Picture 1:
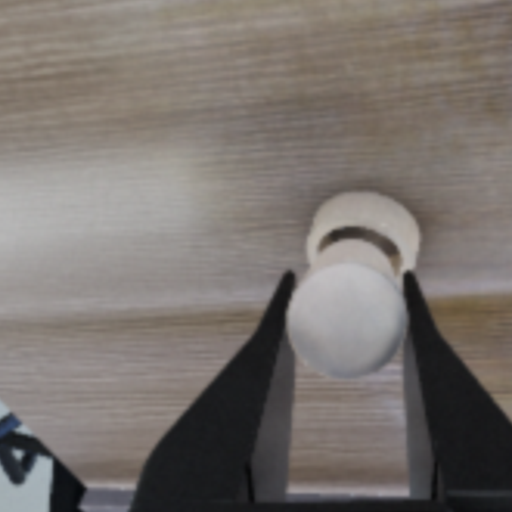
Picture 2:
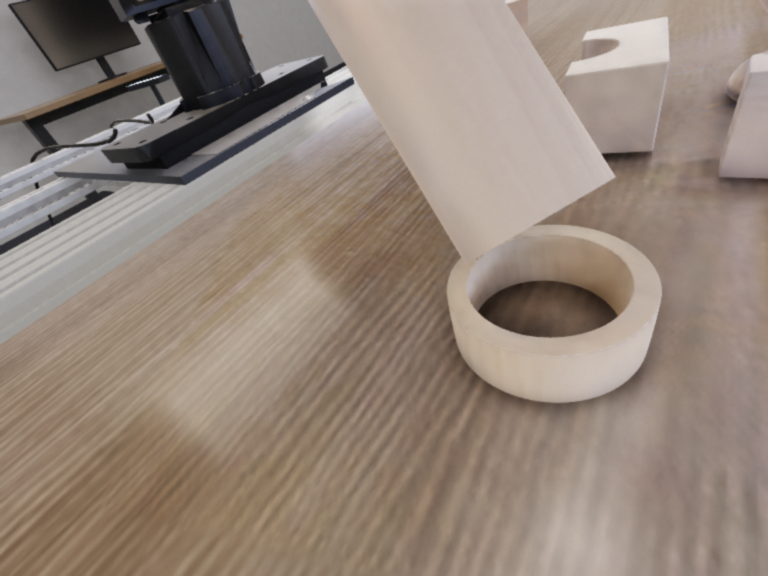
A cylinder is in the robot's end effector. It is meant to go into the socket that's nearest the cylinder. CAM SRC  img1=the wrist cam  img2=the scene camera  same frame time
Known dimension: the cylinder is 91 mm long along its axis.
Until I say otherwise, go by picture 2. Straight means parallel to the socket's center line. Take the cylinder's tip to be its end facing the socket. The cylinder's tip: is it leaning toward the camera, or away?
toward
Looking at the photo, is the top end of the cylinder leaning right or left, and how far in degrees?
Left, 28.9°
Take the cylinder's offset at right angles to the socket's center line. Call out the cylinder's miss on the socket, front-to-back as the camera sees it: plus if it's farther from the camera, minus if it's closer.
+1 mm
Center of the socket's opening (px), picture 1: [359, 258]
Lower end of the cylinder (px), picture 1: [352, 280]
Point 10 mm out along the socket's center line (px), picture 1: [354, 277]
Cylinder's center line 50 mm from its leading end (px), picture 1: [350, 298]
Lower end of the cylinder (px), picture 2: [534, 224]
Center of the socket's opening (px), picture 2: [543, 278]
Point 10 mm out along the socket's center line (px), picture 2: [544, 240]
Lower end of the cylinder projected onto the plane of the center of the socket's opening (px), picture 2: [535, 276]
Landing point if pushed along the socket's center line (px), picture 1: [359, 254]
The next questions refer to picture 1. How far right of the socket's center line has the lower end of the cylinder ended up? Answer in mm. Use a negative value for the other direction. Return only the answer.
-1
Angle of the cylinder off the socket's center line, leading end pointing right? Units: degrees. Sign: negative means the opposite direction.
-1.1
